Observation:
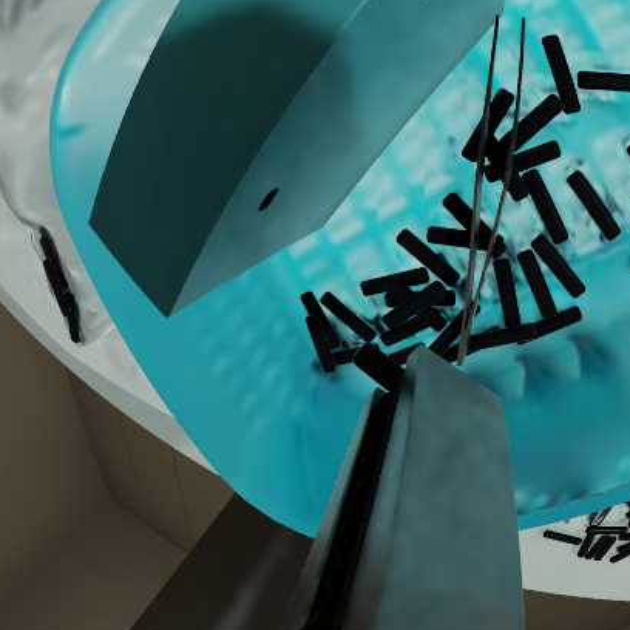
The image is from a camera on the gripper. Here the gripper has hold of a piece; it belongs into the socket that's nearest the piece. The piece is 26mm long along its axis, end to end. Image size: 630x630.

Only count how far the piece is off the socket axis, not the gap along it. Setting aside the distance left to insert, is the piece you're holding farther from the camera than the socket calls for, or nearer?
Nearer

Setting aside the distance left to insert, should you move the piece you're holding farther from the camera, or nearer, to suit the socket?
Farther

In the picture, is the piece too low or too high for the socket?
It's too low in the picture.

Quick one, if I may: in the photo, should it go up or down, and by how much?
Up, 9.4 mm
